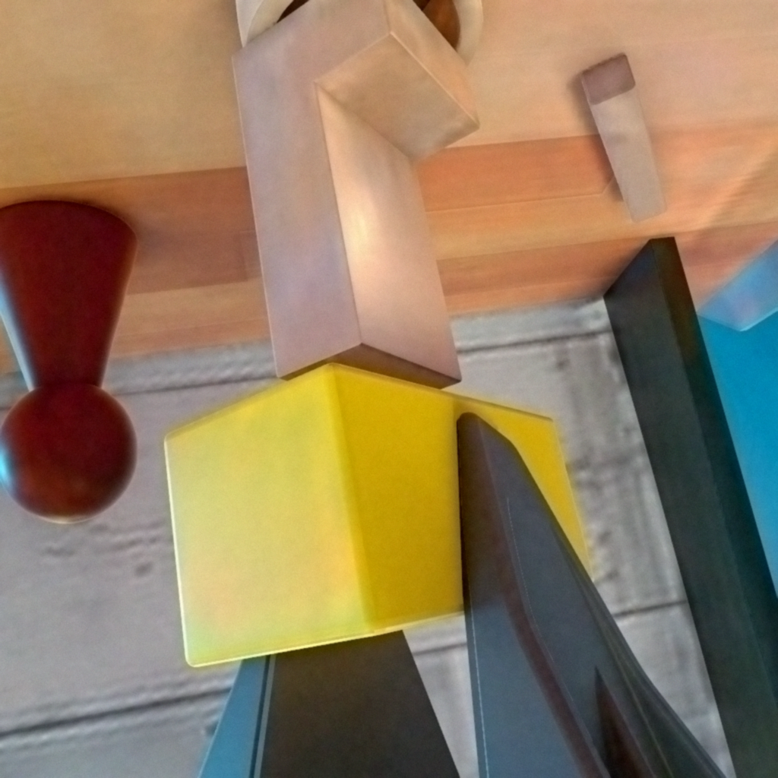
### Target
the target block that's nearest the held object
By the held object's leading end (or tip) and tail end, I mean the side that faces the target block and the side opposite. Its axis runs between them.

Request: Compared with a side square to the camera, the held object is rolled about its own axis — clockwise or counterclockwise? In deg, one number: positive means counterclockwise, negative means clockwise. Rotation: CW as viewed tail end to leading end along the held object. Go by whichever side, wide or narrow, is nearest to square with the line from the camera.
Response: 33.4
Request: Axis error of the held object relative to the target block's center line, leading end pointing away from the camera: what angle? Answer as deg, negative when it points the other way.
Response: -0.7
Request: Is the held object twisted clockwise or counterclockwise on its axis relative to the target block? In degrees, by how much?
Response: Counterclockwise, 2.4°
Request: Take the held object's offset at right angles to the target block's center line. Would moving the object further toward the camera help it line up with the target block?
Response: No
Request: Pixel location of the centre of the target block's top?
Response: [379, 380]
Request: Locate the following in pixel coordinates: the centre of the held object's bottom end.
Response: [386, 423]
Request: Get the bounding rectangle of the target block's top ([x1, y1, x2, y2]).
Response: [276, 343, 467, 408]
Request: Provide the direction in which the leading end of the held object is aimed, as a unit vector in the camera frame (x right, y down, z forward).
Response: [-0.18, -0.94, 0.29]
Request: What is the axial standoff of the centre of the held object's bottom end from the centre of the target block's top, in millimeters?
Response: 7 mm
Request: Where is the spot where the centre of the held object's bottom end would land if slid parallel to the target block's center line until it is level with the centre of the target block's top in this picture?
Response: [377, 377]
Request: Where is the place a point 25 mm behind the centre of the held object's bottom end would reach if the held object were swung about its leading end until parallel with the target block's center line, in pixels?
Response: [417, 596]
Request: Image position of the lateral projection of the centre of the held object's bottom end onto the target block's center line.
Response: [387, 426]
